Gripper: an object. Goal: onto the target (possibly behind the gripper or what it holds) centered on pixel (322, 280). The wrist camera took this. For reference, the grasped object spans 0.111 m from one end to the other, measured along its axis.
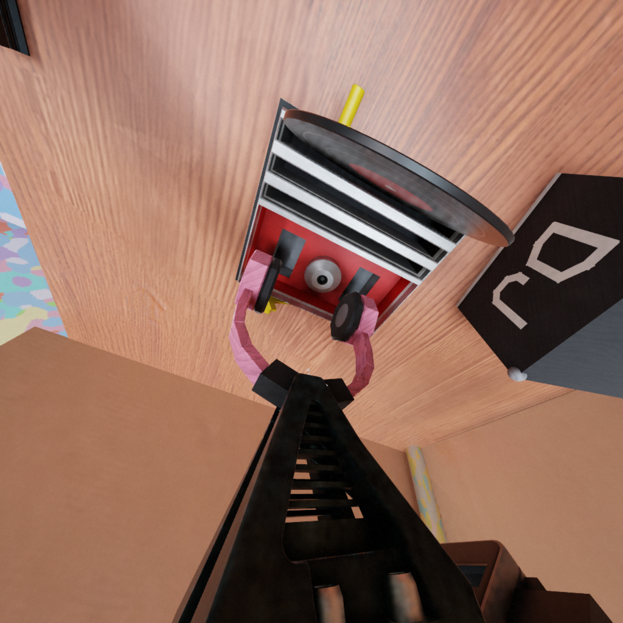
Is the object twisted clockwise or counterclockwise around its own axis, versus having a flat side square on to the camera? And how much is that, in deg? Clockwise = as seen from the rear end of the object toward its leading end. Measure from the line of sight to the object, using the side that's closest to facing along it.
clockwise, 22 deg
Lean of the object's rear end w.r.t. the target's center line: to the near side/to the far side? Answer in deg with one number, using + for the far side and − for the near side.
0
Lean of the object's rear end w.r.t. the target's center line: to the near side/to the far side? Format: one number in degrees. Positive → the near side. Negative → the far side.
0
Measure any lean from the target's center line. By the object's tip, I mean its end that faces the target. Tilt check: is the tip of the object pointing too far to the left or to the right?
left
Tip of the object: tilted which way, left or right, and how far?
5° to the left
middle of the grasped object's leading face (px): (309, 288)
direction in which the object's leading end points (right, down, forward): [0.02, -0.61, 0.79]
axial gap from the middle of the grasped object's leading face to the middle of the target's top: 19.0 mm
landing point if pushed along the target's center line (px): (311, 279)
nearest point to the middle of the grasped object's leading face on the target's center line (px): (321, 289)
